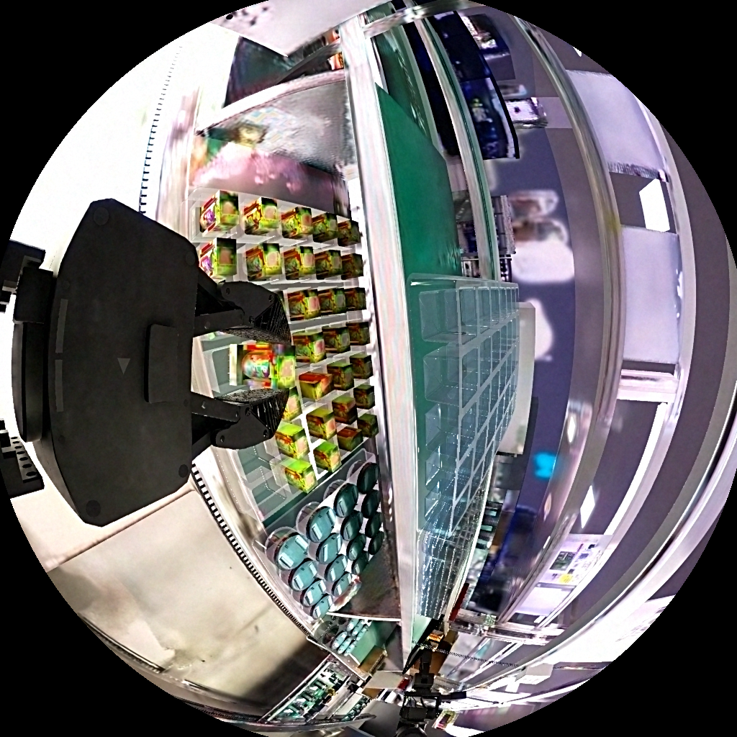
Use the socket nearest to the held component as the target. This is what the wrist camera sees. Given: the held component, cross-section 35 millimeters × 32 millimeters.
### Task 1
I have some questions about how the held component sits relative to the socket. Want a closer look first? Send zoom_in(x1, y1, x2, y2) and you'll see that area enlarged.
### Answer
zoom_in(190, 330, 320, 460)
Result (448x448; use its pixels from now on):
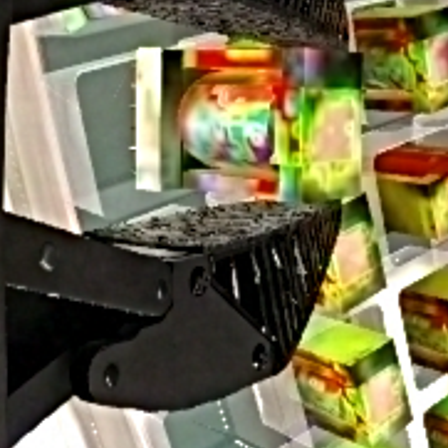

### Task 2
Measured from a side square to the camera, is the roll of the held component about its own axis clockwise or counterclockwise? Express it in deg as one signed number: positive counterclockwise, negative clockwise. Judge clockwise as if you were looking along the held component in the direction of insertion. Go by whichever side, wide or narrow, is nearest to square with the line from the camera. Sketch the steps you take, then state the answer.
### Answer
Across its leading end, its midline runs from (177, 168) to (179, 64)
Square to the camera, that would run from (175, 168) to (181, 64)
So it's rolled about 3° counterclockwise
=> 3

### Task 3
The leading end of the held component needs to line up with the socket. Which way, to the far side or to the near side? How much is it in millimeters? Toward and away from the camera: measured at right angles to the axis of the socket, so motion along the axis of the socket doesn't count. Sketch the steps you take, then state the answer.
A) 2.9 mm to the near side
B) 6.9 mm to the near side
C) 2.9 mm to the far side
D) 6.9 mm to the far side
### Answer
Leading end at (178, 116), socket at (152, 130)
Gap along the axis ≈ 18.3 mm
Pushed straight in, it lands at (145, 113)
Its miss has a component of 9.4 px to the near side
Scale that way ≈ 3.19 px/mm
Offset = 9.4 / 3.19 = 2.9 mm
=> C

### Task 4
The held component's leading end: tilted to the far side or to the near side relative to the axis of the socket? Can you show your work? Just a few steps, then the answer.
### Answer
If it were straight, the held component would be seen about 30° from end-on
It's seen about 40° from end-on
Its rear end leans 40 - 30 = 10° to the far side, so its leading end points to the near side
=> Near side

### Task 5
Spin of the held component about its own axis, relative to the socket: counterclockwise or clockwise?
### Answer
Clockwise

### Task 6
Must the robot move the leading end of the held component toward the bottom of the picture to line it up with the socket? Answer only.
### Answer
Yes

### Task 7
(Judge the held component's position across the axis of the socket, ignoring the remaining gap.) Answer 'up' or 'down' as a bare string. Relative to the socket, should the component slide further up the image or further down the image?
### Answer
down

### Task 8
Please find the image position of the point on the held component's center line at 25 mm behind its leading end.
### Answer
(246, 120)

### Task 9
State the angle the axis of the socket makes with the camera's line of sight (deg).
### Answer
28

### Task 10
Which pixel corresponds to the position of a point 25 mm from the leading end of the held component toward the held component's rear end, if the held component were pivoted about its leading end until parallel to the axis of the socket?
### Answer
(231, 121)
